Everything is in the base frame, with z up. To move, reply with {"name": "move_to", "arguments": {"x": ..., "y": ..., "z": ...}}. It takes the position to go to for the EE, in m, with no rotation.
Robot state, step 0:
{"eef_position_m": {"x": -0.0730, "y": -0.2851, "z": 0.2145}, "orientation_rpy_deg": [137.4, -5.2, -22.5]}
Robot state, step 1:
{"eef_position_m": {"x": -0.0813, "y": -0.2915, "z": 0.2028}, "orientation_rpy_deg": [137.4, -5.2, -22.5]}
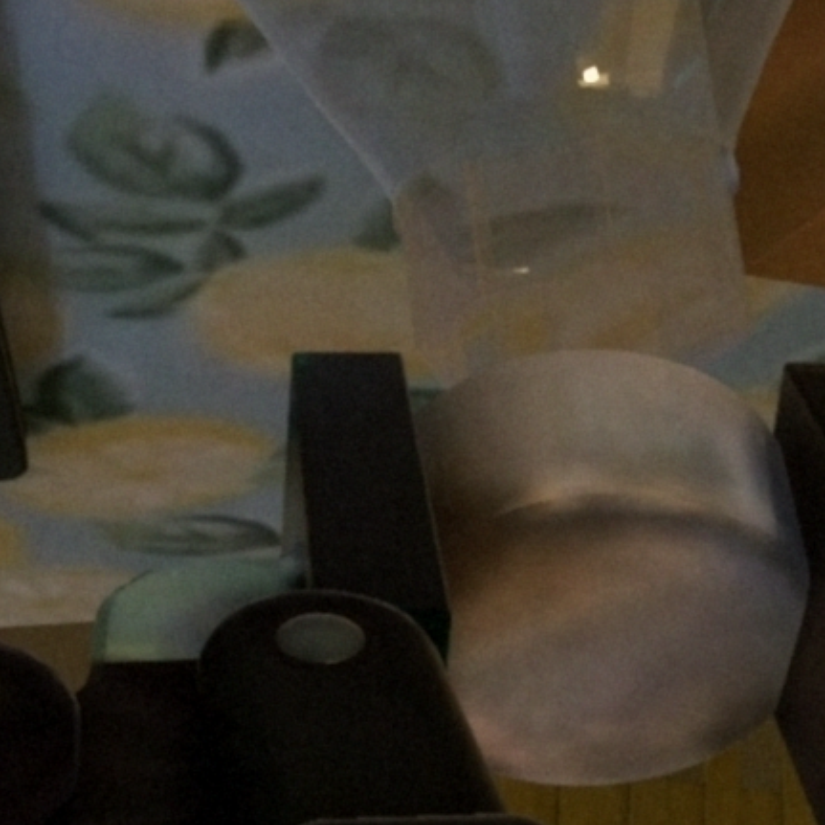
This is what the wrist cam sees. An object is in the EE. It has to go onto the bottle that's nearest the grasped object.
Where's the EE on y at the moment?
-0.2915
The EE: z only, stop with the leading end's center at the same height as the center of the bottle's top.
{"name": "move_to", "arguments": {"x": -0.0813, "y": -0.2915, "z": 0.1921}}
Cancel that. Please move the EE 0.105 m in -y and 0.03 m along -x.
{"name": "move_to", "arguments": {"x": -0.1113, "y": -0.3965, "z": 0.2028}}
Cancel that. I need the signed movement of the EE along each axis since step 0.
{"x": -0.0083, "y": -0.0064, "z": -0.0117}
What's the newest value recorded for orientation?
[137.4, -5.2, -22.5]
